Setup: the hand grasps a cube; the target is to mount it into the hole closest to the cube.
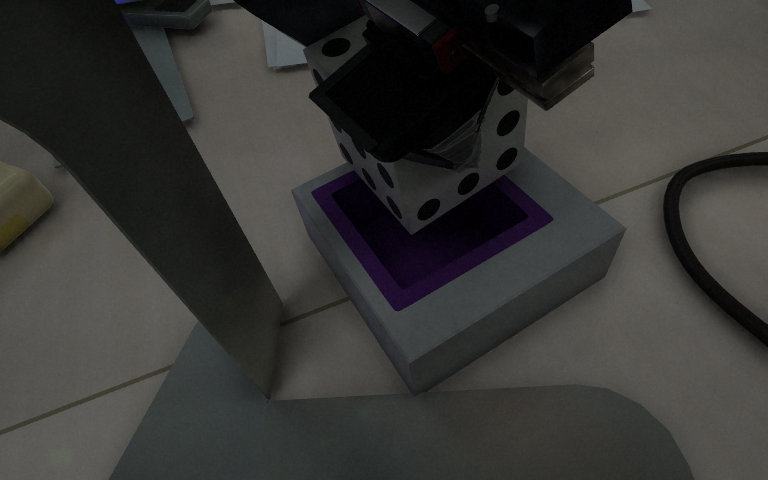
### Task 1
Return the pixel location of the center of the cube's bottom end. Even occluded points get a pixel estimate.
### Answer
x=428, y=159
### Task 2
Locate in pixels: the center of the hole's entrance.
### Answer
x=425, y=204
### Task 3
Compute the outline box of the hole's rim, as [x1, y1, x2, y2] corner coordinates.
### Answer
[330, 137, 530, 290]
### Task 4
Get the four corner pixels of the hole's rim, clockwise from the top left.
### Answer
x=330, y=194, x=443, y=137, x=530, y=216, x=402, y=290
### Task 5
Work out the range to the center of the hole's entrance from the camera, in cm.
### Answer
20.6 cm
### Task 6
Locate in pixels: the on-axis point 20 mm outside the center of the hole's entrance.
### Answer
x=422, y=170
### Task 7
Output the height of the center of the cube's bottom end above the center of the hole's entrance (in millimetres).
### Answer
8.0
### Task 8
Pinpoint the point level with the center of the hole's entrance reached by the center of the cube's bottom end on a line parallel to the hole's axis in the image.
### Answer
x=428, y=172
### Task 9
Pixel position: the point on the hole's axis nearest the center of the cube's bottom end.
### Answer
x=424, y=191
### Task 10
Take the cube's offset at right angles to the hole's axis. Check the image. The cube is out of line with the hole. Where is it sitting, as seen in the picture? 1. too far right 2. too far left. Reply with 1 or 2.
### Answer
1
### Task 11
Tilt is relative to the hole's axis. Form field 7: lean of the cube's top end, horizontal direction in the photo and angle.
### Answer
Left, 4°
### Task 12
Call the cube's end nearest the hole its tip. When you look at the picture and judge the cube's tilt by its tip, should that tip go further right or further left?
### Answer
The tip should go further left.
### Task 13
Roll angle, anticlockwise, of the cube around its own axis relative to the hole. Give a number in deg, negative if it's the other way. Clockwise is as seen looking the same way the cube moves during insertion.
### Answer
2
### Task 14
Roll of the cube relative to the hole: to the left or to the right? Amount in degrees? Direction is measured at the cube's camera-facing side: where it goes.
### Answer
2 degrees right
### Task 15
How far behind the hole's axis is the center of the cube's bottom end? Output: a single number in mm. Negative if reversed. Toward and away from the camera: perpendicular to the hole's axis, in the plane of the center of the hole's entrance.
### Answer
18.8
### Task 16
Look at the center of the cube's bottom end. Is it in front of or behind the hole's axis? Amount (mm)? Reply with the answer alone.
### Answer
18.8 mm behind
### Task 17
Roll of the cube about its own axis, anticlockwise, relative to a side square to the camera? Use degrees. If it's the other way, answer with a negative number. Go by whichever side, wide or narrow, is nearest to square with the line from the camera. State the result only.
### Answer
29
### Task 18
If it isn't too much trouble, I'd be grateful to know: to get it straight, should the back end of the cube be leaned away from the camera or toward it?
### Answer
Away
